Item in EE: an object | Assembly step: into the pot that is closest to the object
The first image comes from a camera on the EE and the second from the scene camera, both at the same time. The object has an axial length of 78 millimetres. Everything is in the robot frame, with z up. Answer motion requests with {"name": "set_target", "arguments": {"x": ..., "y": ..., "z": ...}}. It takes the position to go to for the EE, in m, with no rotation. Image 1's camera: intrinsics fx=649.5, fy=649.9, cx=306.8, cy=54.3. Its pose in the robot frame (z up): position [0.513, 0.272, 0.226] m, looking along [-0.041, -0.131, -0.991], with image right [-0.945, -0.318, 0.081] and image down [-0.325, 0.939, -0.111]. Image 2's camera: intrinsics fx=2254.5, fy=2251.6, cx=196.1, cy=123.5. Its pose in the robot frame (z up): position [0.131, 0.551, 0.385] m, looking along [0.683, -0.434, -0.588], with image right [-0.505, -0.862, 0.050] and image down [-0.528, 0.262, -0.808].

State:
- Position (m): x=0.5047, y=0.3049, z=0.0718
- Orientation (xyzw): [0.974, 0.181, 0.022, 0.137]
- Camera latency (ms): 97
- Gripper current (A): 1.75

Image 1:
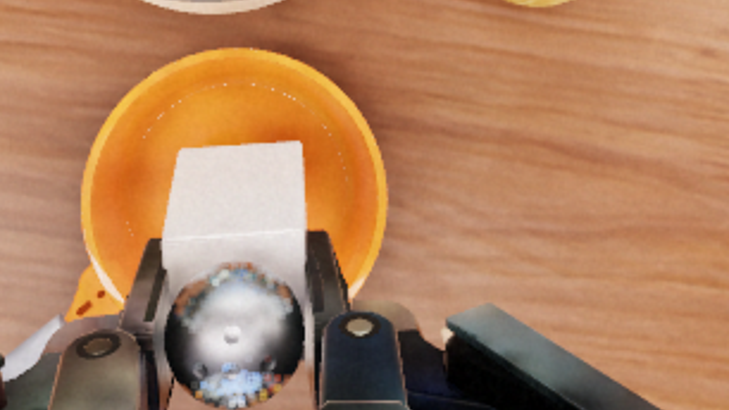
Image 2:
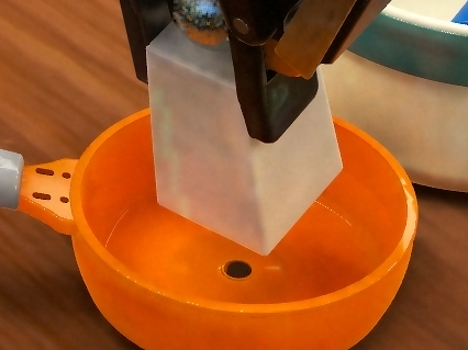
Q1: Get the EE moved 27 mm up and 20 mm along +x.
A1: {"name": "set_target", "arguments": {"x": 0.5247, "y": 0.3049, "z": 0.0988}}
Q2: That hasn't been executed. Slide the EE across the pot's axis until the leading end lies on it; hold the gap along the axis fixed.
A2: {"name": "set_target", "arguments": {"x": 0.5069, "y": 0.3053, "z": 0.0718}}
